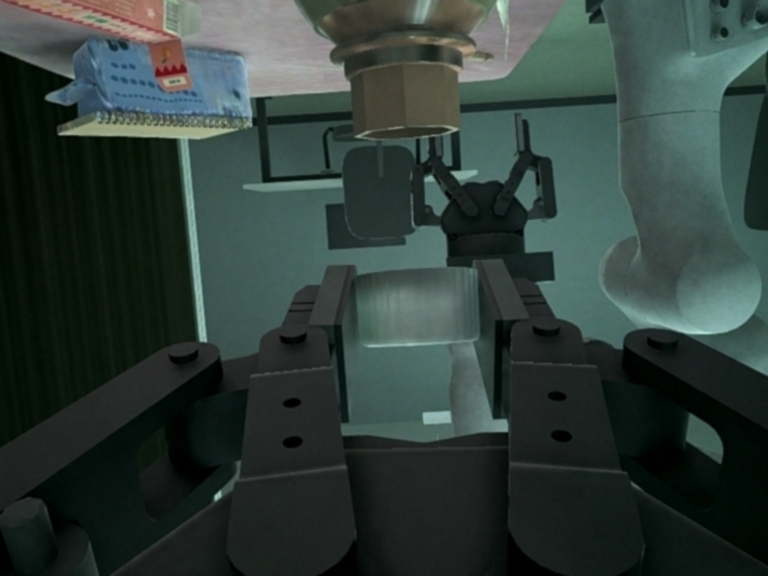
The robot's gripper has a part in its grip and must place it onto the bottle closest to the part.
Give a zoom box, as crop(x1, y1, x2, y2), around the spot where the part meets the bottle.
crop(240, 30, 600, 390)
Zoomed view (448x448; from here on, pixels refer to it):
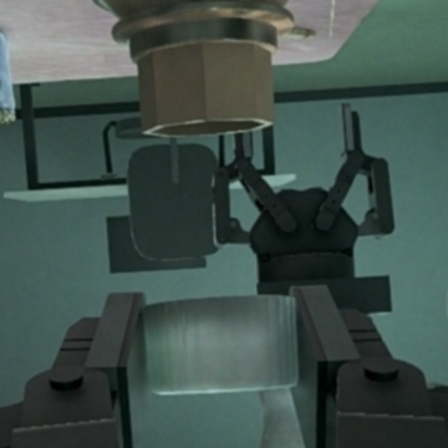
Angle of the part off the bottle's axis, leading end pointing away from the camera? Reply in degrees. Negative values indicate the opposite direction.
10
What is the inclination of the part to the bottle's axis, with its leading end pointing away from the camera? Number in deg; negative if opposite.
10
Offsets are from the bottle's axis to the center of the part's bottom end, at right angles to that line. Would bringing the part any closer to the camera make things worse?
No
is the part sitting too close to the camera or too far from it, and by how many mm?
too far from the camera, 5.0 mm
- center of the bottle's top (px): (208, 128)
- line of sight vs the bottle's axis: 83 degrees
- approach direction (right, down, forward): [-0.06, -0.99, -0.11]
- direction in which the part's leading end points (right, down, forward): [-0.05, -1.00, 0.06]
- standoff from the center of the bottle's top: 31.7 mm
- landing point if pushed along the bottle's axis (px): (209, 131)
